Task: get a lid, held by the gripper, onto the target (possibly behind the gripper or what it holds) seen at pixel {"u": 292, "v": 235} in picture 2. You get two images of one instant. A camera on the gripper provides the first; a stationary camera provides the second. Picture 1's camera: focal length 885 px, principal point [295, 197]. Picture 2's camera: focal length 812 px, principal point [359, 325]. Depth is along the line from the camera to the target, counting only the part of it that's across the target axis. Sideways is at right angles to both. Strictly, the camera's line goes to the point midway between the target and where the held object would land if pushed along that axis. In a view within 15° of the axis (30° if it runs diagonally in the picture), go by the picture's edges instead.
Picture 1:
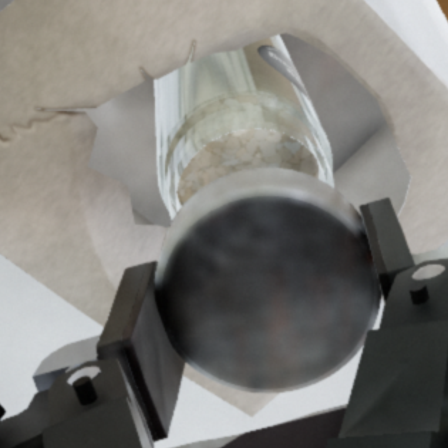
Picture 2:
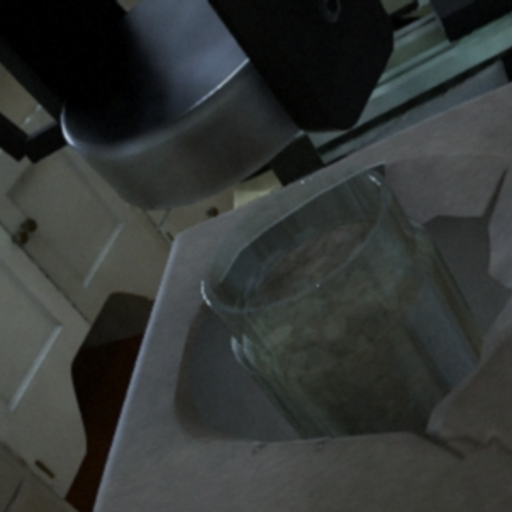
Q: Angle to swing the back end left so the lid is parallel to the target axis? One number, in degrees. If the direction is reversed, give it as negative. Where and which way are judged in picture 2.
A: -5.0
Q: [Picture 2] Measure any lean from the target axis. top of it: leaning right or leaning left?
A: left
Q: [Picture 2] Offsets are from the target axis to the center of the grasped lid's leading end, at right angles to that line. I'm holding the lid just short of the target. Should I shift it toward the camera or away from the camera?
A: I should shift it toward the camera.
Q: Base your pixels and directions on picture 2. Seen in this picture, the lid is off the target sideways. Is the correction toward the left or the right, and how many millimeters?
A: Toward the left, 2 mm
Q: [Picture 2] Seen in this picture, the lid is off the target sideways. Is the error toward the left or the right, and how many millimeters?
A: Toward the right, 2 mm
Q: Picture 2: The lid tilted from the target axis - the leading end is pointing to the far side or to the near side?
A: far side
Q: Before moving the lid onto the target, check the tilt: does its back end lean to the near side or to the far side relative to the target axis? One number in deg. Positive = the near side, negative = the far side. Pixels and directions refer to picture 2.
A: 9.6
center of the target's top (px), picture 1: [252, 199]
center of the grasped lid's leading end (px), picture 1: [267, 269]
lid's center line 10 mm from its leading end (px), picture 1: [268, 290]
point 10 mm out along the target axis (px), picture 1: [257, 220]
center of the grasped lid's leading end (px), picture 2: [223, 103]
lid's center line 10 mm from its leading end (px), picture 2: [185, 55]
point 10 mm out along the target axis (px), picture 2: [263, 192]
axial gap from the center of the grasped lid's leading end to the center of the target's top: 26 mm
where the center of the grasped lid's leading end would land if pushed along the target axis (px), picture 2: [302, 224]
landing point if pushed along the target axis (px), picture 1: [254, 210]
